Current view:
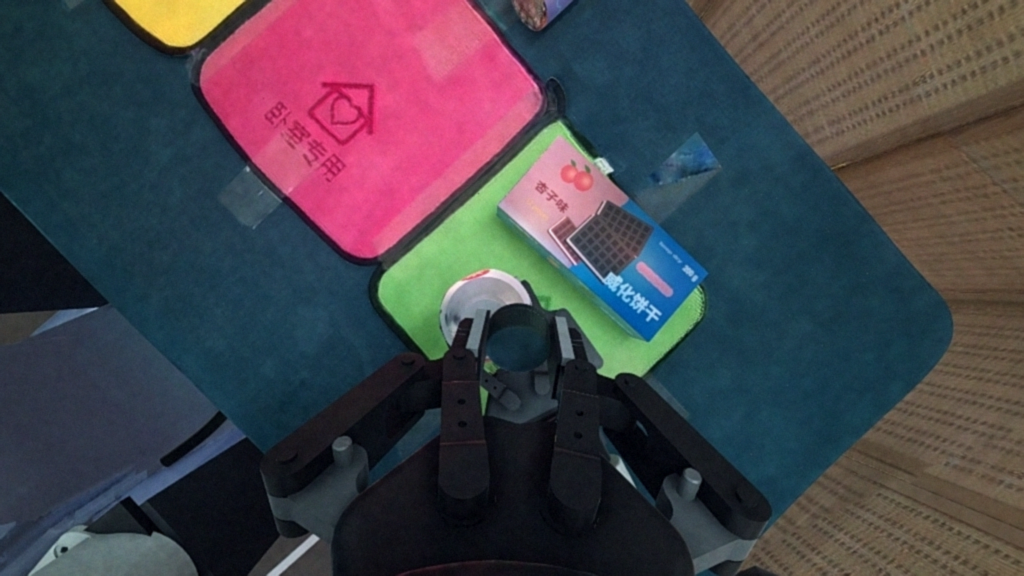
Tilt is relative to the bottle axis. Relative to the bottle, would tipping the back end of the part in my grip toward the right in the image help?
Yes
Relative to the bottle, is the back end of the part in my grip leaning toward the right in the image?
No
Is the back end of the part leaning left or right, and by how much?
Left, 6°
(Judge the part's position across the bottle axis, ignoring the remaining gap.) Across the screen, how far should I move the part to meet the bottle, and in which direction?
17 mm to the left
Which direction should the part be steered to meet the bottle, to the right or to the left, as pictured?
It should be steered to the left.
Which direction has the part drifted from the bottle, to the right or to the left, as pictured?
It has drifted to the right.
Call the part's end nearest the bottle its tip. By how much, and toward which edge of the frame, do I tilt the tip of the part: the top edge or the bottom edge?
32° toward the bottom edge
